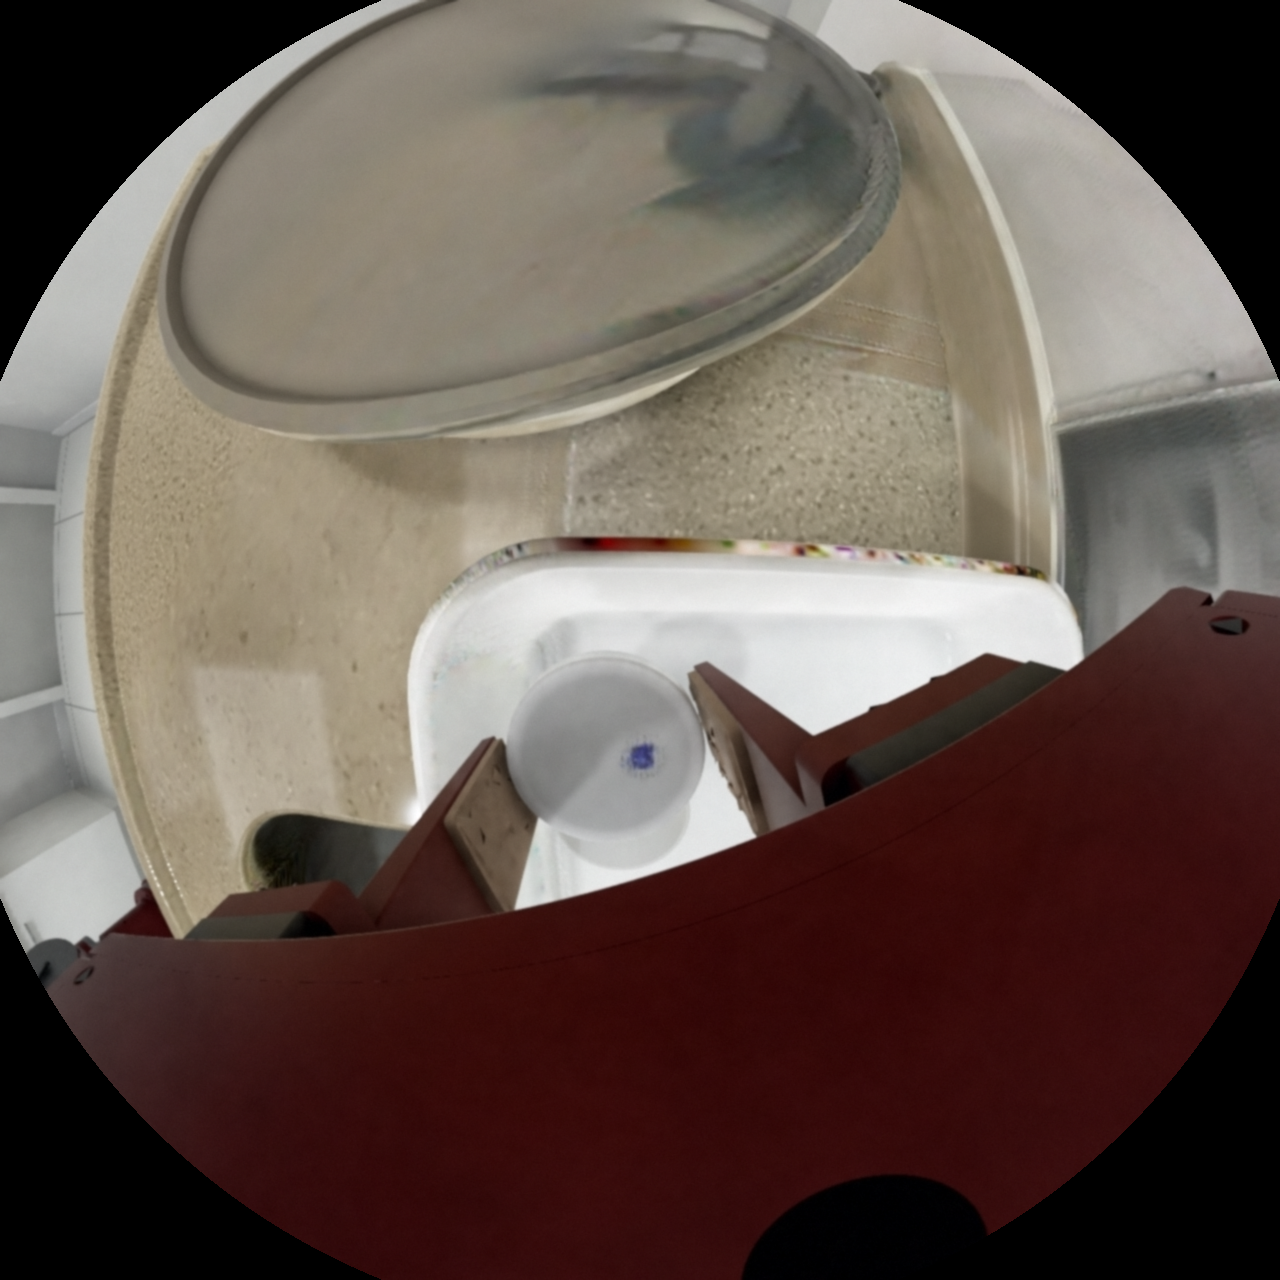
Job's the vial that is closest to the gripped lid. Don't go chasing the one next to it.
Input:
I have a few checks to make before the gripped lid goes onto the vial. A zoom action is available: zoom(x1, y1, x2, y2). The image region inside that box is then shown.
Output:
zoom(320, 470, 950, 1100)
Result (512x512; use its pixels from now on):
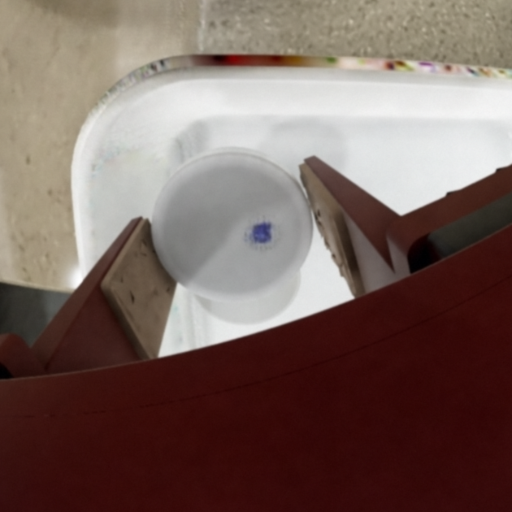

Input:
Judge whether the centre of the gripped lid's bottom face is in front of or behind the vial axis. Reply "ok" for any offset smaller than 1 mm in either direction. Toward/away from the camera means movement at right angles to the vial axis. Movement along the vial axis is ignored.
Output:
In front

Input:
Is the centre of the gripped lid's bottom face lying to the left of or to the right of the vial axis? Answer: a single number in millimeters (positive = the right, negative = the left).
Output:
-4.2

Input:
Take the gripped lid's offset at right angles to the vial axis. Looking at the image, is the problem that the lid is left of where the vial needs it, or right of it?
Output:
It's left of it.

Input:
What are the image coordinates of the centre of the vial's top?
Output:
(244, 281)

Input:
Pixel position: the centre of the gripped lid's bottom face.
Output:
(232, 222)

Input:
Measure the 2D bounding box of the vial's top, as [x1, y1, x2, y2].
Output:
[189, 229, 301, 326]

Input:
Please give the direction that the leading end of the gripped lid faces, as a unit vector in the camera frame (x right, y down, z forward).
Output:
[-0.05, -0.13, 0.99]

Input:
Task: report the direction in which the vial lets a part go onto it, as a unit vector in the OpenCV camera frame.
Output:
[-0.04, -0.14, 0.99]

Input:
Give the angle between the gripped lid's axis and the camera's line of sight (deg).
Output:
20

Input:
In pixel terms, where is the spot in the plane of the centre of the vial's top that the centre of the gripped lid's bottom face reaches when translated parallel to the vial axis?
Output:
(233, 203)

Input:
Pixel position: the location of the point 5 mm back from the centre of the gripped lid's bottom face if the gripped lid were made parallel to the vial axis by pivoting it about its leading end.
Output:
(232, 228)

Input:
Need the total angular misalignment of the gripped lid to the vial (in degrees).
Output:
1
